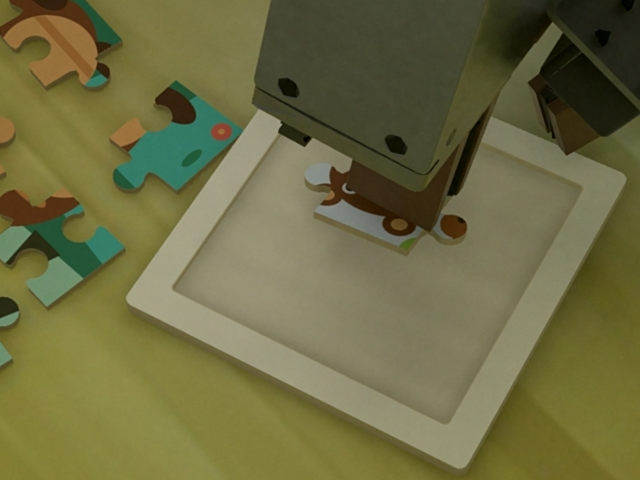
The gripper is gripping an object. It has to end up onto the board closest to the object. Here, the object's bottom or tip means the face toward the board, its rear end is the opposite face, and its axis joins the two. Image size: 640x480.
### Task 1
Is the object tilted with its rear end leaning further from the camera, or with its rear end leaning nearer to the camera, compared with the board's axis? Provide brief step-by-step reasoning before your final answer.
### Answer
If it were straight, the object would be seen about 33° from end-on
It's seen about 47° from end-on
Its rear end leans 47 - 33 = 14° further from the camera, so its bottom points nearer to the camera
So: Further
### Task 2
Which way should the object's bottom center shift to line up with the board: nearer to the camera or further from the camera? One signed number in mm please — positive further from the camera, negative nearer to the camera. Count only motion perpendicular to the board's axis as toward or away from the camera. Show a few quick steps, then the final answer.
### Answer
Bottom at (384, 206), board at (380, 241)
Gap along the axis ≈ 19.4 mm
Pushed straight on, it lands at (383, 242)
Its miss has a component of 1.1 px nearer to the camera
Scale that way ≈ 2.93 px/mm
Offset = 1.1 / 2.93 = 0.4 mm
So: 0.4
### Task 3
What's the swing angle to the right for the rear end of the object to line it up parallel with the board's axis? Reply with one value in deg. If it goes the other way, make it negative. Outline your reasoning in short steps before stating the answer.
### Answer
Bottom at (384, 206)
10 mm back along its center line: (386, 180)
If it were straight, that would be at (384, 186)
The difference has a component of 1.7 px to the right
At about 3.63 px/mm, that's 1.7 / 3.63 = 0.5 mm
Its rear end leans asin(0.5 / 10) = 3° that way, so its bottom points to the left
So: -3
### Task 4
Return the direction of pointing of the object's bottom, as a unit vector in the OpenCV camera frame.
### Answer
[-0.03, 0.72, 0.69]
